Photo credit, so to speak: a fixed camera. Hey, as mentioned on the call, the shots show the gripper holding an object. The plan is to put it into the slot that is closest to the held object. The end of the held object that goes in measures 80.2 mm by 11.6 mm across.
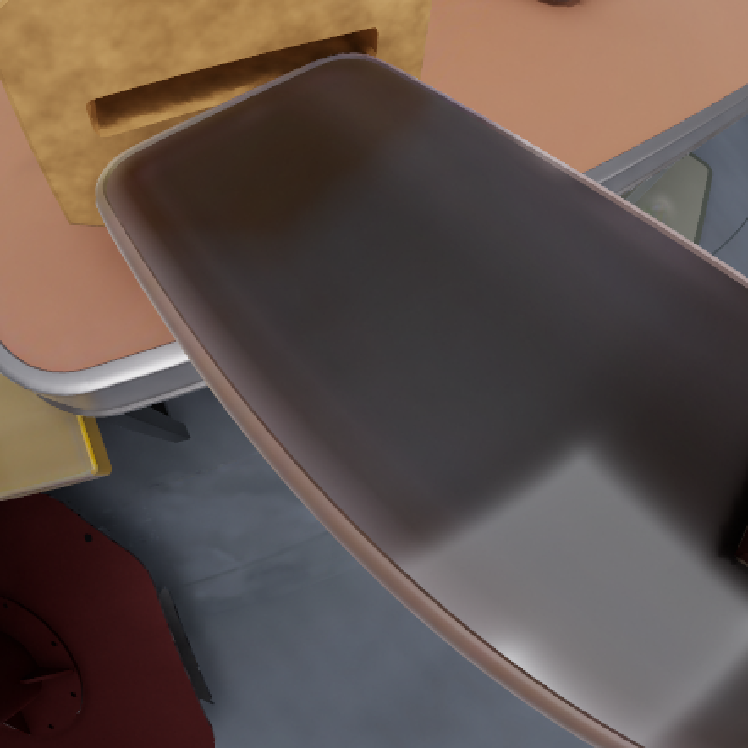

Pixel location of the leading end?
(232, 114)
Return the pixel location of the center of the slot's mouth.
(241, 79)
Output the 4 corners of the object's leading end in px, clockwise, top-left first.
(106, 155), (333, 49), (334, 83), (120, 190)
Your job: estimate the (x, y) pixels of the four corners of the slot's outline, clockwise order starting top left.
(84, 102), (379, 26), (376, 62), (97, 139)
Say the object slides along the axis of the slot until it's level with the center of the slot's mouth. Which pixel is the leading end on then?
(222, 93)
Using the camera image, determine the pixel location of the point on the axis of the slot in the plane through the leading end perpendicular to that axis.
(252, 100)
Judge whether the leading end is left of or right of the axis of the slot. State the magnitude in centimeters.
0.6 cm left
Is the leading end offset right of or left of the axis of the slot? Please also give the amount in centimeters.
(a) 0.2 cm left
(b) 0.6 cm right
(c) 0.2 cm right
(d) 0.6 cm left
d
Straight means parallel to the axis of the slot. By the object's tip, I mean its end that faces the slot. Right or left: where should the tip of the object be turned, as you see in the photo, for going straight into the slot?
right
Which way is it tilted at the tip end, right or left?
left
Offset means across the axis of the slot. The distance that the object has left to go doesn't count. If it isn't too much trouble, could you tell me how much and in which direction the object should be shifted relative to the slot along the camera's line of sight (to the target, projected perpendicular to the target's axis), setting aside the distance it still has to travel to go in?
1 mm toward the camera
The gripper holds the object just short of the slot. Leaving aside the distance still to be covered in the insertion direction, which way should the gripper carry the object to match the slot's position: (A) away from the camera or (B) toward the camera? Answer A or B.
B
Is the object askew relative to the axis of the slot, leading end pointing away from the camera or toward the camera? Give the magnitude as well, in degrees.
1° away
